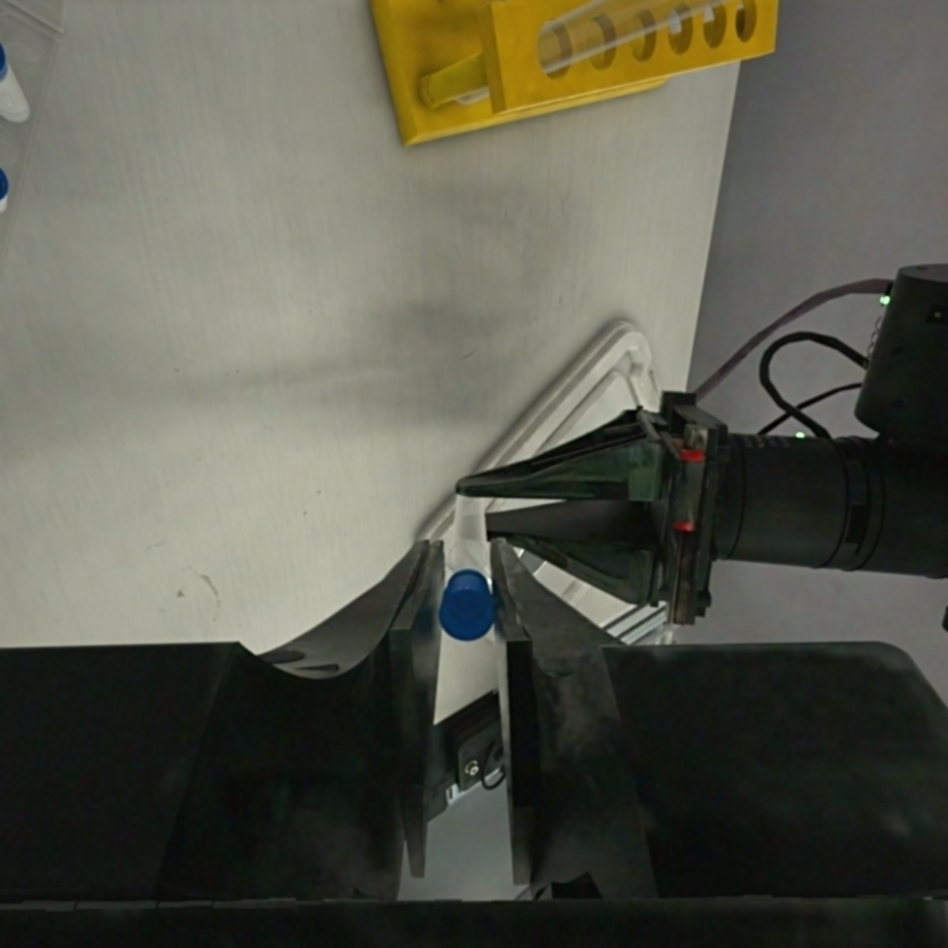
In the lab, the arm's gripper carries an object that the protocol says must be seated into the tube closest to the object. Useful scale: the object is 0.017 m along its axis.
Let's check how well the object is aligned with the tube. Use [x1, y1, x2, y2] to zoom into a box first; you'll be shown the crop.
[410, 480, 570, 640]
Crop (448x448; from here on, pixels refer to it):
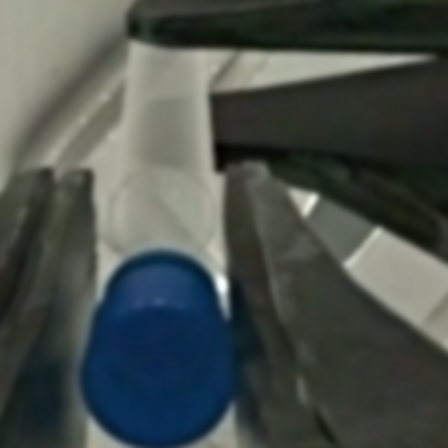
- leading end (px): [161, 299]
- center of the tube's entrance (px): [163, 217]
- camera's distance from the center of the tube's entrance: 16.8 cm
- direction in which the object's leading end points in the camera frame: [0.01, -0.18, 0.98]
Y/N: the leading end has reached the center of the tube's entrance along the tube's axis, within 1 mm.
no
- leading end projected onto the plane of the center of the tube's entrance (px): [164, 179]
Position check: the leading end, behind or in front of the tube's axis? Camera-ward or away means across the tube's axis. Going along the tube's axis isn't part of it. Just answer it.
in front
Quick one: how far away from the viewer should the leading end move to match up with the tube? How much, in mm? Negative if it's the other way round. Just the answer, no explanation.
+4.6
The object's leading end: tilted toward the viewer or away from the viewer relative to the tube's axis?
away
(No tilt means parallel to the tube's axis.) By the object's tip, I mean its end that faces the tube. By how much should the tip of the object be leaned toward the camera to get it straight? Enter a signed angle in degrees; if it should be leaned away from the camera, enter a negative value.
4°
